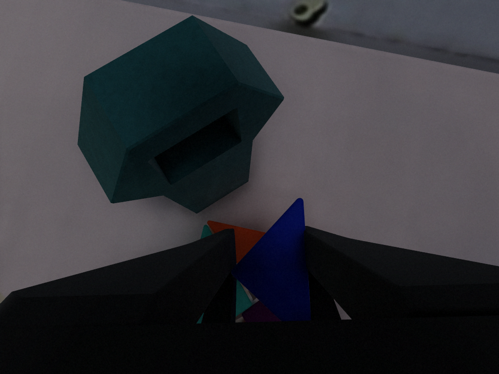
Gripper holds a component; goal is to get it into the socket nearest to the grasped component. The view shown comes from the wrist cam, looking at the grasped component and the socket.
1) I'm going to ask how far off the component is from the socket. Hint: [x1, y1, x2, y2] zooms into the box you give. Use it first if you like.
[80, 30, 350, 300]
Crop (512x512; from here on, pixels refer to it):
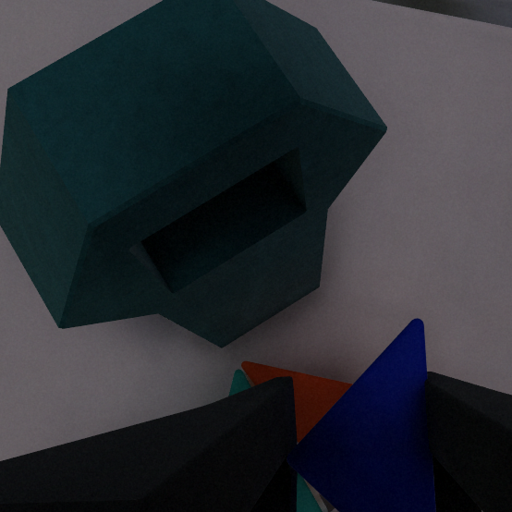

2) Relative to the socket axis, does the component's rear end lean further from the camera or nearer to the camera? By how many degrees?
1° nearer

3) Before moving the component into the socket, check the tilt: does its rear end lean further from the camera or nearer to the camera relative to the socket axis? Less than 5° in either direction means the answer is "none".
none

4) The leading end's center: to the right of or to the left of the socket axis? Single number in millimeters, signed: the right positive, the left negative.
+1.9

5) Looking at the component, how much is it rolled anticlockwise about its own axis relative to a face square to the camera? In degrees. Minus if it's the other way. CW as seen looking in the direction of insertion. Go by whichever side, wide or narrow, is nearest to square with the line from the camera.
-4

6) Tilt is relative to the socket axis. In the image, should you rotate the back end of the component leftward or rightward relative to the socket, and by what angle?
Leftward, 14°

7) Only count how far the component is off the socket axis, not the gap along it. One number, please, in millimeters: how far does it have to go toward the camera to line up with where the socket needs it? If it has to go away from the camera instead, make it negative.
+1.9 mm

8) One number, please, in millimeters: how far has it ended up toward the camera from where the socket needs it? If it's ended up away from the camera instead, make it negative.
-1.9 mm

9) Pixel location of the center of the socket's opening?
(229, 228)

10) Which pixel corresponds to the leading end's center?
(351, 396)

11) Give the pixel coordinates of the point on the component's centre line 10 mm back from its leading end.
(399, 440)

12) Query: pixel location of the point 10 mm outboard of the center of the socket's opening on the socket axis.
(261, 277)

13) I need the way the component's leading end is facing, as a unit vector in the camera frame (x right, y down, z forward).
[-0.73, -0.66, 0.19]

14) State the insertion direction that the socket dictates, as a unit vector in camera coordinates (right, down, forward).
[-0.54, -0.82, 0.19]

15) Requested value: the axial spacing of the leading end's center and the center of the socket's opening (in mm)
33.6

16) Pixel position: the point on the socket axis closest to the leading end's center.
(340, 402)

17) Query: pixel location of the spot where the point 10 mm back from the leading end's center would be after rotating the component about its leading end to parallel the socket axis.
(386, 450)

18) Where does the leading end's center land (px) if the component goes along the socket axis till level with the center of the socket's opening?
(240, 224)

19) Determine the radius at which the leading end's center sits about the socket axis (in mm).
2.7
